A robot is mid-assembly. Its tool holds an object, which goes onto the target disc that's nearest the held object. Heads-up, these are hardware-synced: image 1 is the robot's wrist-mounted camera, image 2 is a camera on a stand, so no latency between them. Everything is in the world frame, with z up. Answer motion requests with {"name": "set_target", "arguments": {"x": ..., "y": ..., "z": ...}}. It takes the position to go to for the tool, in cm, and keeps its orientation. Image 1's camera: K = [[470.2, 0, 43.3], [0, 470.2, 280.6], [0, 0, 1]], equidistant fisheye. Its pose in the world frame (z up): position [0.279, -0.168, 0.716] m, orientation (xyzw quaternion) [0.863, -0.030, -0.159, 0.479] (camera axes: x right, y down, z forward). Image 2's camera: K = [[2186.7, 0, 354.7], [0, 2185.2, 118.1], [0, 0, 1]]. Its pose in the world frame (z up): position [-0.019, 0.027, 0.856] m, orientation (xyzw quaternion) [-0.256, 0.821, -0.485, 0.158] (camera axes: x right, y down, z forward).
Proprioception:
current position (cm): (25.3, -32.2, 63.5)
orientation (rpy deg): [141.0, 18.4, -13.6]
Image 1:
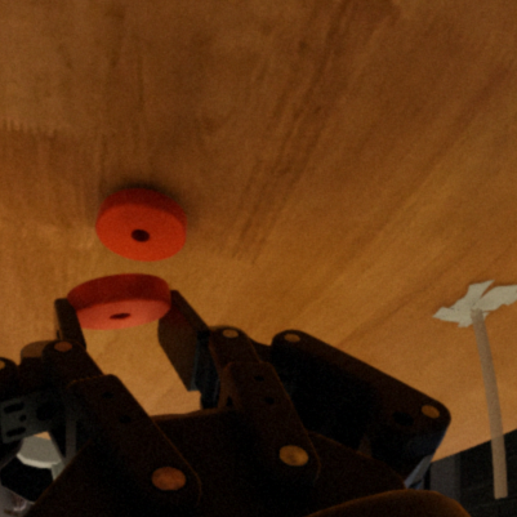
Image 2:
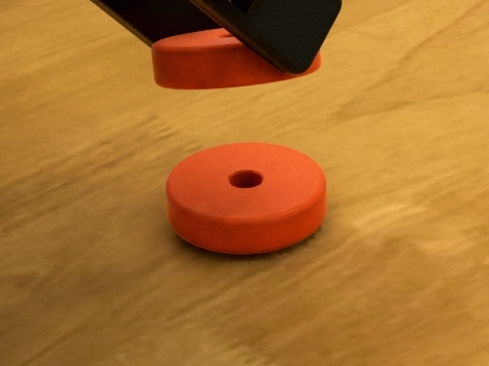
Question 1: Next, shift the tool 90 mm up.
{"name": "set_target", "arguments": {"x": 25.3, "y": -32.2, "z": 72.5}}

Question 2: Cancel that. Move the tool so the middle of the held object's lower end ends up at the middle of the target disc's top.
{"name": "set_target", "arguments": {"x": 25.7, "y": -32.8, "z": 60.4}}
